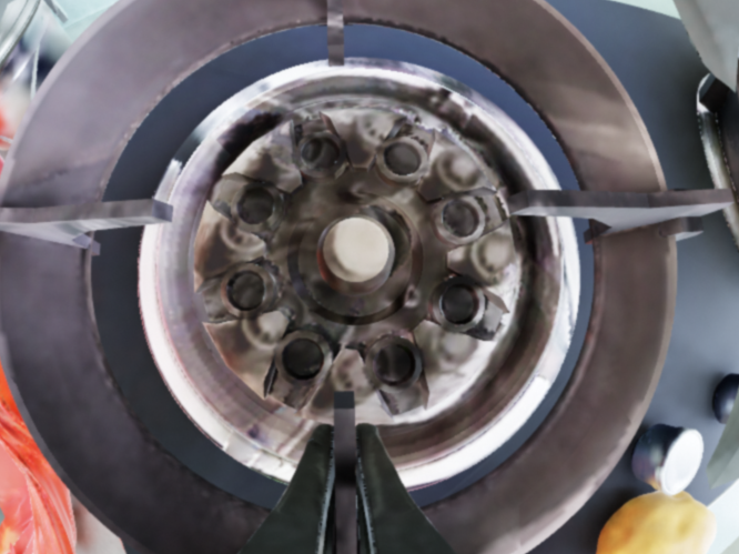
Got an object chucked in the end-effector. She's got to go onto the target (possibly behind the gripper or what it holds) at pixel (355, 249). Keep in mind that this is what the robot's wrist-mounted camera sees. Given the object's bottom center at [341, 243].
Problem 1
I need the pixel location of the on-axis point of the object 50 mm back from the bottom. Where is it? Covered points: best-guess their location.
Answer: [339, 195]

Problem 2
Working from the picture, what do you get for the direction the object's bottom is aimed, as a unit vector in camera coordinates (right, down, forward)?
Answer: [0.02, 0.19, 0.98]

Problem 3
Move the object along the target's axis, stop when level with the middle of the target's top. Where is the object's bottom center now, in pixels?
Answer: [342, 249]

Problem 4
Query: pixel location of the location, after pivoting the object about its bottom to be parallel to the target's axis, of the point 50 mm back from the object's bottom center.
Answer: [336, 197]

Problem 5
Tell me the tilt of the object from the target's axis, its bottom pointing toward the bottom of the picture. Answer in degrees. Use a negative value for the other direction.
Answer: 0
